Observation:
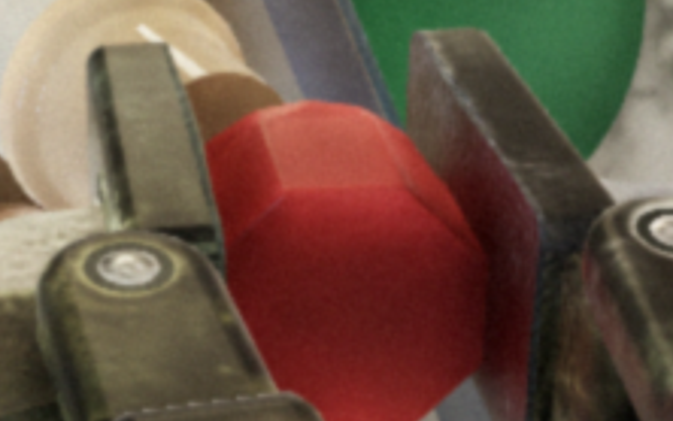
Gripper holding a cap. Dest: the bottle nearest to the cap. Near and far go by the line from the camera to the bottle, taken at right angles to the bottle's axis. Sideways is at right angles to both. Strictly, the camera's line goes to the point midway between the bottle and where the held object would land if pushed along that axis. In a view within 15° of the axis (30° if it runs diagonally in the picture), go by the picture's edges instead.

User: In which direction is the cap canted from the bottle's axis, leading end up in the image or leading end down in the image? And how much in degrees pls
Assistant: up, 18 degrees

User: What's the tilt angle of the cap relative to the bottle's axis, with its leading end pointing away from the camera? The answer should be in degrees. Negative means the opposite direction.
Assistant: 10
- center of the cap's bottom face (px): (304, 228)
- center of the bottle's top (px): (216, 164)
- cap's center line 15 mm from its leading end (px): (341, 323)
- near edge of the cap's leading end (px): (198, 150)
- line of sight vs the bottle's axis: 33 degrees
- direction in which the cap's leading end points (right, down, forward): [-0.11, -0.32, 0.94]
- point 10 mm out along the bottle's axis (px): (269, 199)
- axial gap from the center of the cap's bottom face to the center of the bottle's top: 16.2 mm
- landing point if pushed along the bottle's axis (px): (216, 170)
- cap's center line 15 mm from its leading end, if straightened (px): (401, 292)
